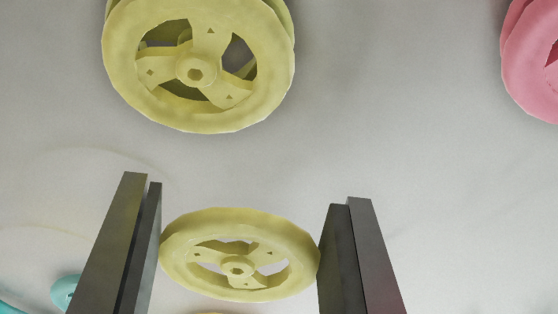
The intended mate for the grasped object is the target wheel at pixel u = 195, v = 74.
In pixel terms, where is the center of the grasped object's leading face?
[239, 247]

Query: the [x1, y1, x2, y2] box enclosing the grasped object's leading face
[160, 201, 320, 285]

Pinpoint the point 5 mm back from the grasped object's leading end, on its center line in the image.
[236, 271]

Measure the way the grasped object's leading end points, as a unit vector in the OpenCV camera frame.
[0.12, -0.84, 0.53]

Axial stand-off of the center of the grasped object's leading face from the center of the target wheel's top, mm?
12 mm

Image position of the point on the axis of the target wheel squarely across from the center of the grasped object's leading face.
[184, 134]

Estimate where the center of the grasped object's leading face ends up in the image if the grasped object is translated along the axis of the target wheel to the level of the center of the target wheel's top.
[245, 194]

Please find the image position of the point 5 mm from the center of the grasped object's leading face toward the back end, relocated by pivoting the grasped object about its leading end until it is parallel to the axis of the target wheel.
[236, 271]

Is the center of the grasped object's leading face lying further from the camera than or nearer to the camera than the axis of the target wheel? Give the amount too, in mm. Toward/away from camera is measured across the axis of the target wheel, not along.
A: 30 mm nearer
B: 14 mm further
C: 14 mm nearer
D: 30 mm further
D

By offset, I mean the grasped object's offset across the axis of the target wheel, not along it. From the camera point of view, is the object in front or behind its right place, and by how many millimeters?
Behind, 30 mm

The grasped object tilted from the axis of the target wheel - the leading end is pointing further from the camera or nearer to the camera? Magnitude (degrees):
0 deg

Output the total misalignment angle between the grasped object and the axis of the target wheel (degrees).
0 deg
